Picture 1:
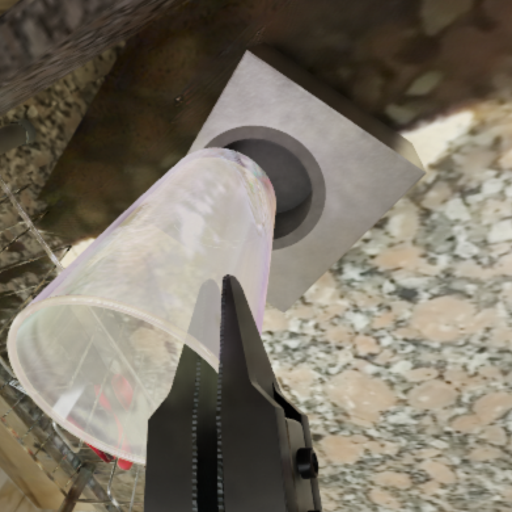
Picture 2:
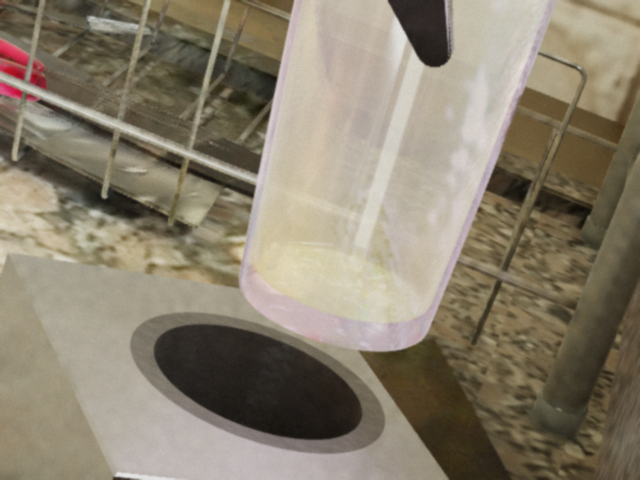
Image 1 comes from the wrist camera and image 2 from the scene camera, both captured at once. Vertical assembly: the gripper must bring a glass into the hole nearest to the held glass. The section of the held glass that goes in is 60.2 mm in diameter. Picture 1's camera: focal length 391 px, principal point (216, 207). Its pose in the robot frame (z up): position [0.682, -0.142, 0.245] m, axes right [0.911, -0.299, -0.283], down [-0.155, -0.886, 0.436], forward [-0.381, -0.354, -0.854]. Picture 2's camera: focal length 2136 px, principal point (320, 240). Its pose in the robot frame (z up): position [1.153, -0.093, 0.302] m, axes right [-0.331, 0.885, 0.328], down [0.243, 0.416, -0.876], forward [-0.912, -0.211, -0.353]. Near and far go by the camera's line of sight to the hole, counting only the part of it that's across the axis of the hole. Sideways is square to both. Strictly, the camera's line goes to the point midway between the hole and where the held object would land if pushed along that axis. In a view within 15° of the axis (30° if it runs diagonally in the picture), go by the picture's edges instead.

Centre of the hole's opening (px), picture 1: (255, 192)
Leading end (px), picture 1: (221, 197)
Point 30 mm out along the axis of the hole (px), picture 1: (243, 217)
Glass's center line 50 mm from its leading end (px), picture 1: (190, 258)
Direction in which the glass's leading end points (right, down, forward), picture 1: [0.25, -0.50, 0.83]
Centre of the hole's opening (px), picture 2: (258, 379)
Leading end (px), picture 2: (331, 308)
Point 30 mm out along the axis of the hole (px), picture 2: (293, 287)
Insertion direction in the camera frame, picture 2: [-0.33, 0.88, 0.35]
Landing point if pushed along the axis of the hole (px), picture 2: (302, 384)
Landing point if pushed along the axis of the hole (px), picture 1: (233, 179)

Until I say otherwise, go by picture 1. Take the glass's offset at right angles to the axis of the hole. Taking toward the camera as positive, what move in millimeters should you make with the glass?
-0.7 mm

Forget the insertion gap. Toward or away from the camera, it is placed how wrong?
Too much toward the camera

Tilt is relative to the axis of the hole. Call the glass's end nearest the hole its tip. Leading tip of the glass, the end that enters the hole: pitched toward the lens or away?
Toward the lens

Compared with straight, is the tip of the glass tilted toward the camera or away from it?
The tip is tilted 2.6° toward the camera.

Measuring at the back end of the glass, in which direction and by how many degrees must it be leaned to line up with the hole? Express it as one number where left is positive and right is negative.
+3.2°

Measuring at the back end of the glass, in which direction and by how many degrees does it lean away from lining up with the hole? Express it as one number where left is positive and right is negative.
-3.2°

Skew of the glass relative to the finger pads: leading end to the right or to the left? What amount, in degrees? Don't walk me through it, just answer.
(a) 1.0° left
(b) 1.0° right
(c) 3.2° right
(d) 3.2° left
c
